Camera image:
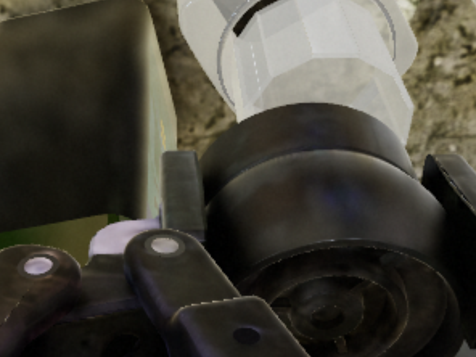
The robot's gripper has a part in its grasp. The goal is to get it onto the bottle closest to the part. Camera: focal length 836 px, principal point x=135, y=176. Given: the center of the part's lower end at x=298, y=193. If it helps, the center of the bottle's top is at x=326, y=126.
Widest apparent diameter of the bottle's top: 173 px
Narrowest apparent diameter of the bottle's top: 137 px
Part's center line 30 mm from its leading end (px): x=323, y=298
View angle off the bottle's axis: 35°
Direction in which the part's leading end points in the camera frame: [0.00, -0.63, 0.78]

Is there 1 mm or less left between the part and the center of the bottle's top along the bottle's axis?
No
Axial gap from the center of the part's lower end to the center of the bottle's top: 28.6 mm
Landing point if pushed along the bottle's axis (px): x=281, y=119
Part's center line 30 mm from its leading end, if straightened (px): x=321, y=295

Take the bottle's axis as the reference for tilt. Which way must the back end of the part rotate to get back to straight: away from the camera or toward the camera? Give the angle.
Toward the camera, 2°

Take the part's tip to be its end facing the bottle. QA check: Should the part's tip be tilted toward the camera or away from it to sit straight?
The tip should be tilted 2° away from the camera.

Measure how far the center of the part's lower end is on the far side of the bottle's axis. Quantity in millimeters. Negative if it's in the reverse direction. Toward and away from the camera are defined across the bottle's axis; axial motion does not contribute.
-5.3

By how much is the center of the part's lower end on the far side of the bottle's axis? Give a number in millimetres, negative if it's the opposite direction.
-5.3
